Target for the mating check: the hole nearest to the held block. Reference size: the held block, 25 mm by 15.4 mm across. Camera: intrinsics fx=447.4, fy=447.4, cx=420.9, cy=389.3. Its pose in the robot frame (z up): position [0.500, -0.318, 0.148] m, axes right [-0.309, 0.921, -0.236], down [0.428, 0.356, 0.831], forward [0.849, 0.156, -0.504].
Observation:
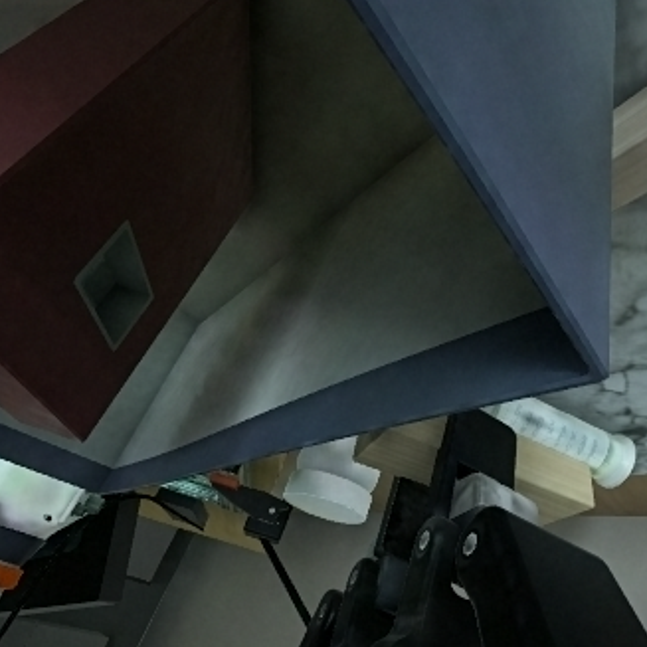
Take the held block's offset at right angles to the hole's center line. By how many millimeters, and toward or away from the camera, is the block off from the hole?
1.9 mm toward the camera.
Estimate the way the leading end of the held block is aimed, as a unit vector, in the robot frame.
[-0.20, -0.98, 0.07]
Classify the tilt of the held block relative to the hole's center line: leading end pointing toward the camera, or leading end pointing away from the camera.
toward
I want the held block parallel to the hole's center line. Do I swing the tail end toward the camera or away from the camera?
toward
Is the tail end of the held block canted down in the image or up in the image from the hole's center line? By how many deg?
1° down
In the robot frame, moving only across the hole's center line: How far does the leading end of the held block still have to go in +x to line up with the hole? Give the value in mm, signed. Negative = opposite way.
-2.6
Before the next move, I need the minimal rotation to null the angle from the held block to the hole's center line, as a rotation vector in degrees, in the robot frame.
[4, 0, 11]
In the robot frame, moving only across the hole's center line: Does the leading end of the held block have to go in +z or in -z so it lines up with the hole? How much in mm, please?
9.4 mm -z
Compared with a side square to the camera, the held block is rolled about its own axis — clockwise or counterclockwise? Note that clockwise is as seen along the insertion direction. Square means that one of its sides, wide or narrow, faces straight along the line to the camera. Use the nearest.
clockwise
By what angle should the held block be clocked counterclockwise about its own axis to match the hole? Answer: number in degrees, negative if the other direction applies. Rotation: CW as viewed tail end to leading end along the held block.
8
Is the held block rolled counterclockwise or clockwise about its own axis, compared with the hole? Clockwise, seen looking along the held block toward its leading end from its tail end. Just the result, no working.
clockwise
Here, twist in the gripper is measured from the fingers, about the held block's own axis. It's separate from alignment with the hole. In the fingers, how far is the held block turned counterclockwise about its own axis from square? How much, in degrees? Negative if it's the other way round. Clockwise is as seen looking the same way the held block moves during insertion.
3
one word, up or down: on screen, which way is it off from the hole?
down
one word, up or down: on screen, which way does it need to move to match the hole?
up
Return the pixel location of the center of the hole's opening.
(120,290)
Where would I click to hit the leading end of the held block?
(373,422)
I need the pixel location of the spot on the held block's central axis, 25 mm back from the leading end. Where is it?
(446,450)
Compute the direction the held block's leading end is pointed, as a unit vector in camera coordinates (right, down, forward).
[-0.86, -0.37, -0.36]
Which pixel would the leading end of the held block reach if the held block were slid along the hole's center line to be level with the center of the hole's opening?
(102,322)
